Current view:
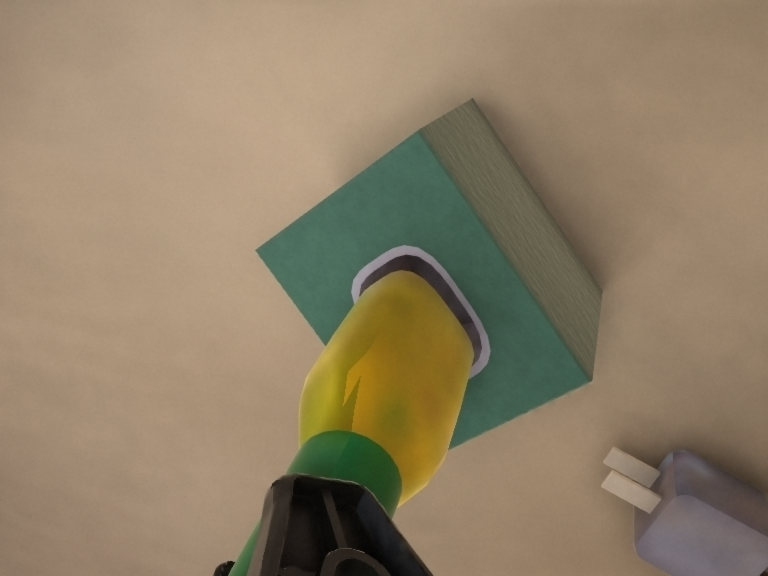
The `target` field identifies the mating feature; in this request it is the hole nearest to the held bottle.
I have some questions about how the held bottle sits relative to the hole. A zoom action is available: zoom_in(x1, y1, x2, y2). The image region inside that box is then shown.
zoom_in(230, 156, 650, 576)
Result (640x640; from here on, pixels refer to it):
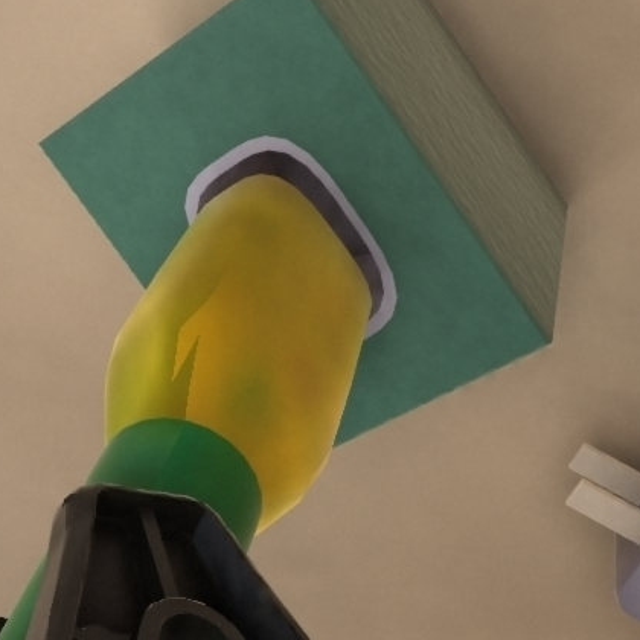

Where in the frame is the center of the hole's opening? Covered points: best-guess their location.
(289, 252)

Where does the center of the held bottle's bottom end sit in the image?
(285, 261)

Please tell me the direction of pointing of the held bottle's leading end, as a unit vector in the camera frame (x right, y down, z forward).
[0.24, -0.39, 0.89]

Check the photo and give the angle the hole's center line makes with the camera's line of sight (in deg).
28

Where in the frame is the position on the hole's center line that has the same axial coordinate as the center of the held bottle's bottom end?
(281, 263)

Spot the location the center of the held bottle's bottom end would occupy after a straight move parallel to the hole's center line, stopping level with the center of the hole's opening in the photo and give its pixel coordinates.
(292, 250)

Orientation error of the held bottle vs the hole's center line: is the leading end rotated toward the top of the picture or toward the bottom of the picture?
Up

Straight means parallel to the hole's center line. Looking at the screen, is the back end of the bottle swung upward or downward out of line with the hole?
downward

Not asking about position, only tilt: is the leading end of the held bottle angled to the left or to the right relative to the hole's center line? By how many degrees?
4 degrees left

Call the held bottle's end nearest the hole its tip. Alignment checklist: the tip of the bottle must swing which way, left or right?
right

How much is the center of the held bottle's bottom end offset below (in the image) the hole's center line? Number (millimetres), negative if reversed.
0

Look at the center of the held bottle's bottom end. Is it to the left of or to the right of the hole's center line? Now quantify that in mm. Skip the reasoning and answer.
1 mm right

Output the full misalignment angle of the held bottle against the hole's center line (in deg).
5
